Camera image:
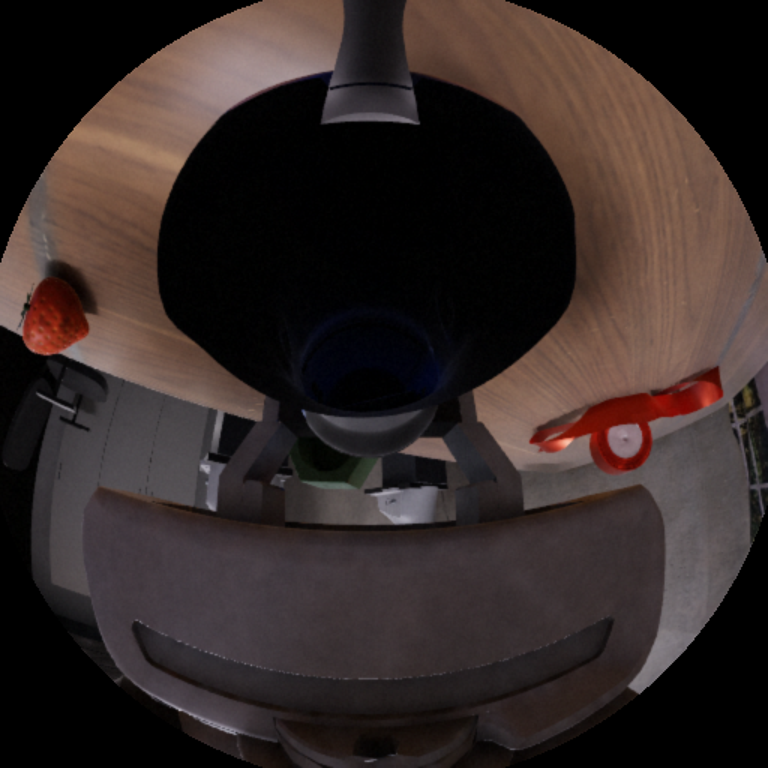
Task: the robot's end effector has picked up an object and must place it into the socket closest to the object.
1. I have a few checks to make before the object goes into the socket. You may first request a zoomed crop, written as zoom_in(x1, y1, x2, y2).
zoom_in(200, 110, 620, 530)
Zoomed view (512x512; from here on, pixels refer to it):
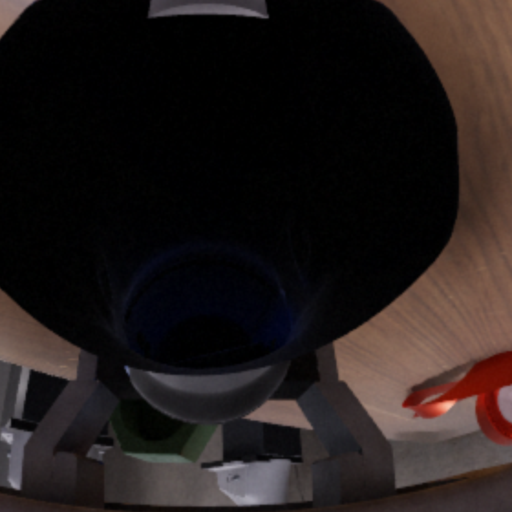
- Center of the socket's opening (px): (153,405)
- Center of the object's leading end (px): (207,373)
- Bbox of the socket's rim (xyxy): [120, 370, 189, 441]
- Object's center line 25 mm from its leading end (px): (207,361)
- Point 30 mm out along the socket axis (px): (132,386)
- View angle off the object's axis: 7.4°
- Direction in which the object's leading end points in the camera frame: [-0.05, 0.24, 0.97]
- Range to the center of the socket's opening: 17.8 cm
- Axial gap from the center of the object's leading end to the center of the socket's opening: 52.5 mm
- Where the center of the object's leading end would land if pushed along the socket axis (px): (225,410)
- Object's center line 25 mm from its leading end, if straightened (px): (192,342)
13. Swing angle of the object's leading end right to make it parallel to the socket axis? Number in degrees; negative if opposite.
9.9
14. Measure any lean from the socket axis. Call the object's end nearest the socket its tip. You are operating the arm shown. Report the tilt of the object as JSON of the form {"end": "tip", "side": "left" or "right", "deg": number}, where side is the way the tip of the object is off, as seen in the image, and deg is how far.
{"end": "tip", "side": "left", "deg": 9.9}
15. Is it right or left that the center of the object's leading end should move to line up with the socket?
Left
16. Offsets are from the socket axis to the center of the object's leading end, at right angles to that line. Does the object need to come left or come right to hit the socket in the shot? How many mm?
Left, 37.7 mm
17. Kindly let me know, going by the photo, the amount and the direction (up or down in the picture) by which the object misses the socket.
Down, 3.7 mm
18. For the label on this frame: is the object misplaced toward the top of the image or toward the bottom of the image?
Bottom
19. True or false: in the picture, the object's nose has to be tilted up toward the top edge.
False
